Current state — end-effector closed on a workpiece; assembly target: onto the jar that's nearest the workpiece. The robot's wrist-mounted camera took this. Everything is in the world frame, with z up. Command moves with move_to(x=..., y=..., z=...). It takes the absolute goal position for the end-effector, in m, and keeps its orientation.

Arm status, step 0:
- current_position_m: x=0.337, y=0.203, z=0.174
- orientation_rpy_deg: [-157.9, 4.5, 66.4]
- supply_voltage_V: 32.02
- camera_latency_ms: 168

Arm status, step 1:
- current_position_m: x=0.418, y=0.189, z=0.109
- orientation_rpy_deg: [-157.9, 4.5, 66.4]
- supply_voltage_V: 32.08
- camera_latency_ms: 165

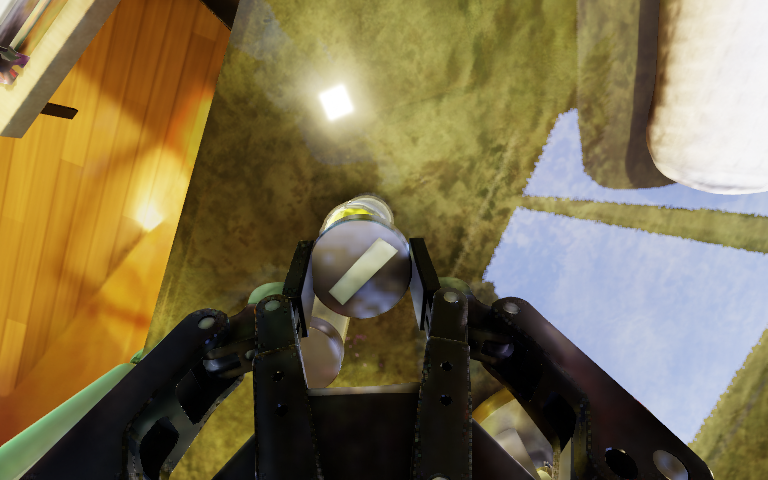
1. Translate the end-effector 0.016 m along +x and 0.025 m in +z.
move_to(x=0.434, y=0.189, z=0.134)

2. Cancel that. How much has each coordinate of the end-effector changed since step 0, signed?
x=0.081, y=-0.014, z=-0.065
